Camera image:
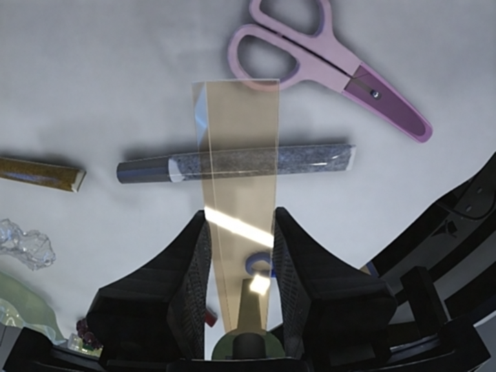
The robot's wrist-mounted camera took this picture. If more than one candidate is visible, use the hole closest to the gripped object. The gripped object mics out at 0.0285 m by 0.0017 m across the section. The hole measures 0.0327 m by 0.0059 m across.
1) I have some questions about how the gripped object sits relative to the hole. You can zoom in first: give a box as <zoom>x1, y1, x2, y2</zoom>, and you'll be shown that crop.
<zoom>130, 202, 300, 372</zoom>
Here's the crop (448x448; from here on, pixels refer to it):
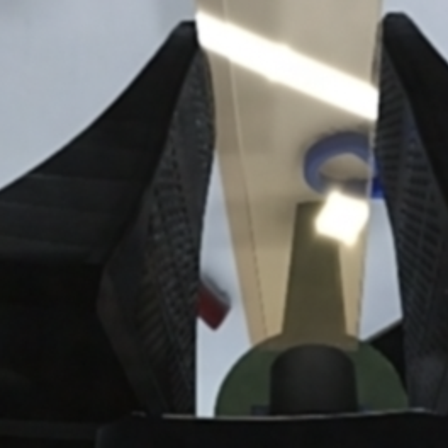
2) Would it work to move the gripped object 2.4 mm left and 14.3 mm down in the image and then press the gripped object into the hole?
No. Swing the gripped object's tail end 6° left and 11° down in the image, pivoting on its leading end. Then make that move, and push it straight in.
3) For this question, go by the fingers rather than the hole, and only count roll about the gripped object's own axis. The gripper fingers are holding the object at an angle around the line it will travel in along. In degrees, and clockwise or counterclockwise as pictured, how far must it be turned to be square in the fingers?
2 degrees, counterclockwise
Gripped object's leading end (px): (304, 348)
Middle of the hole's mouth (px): (309, 416)
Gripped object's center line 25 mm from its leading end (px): (302, 304)
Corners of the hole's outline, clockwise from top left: (256, 406), (363, 405), (364, 423), (255, 424)
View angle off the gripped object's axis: 26°
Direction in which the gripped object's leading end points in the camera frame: [0.02, 0.86, 0.51]
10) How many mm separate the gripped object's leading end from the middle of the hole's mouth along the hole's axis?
Unclear when looking along the axis: about 12 to 35 mm. A look from the side would help.
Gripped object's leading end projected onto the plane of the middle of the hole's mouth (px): (317, 372)
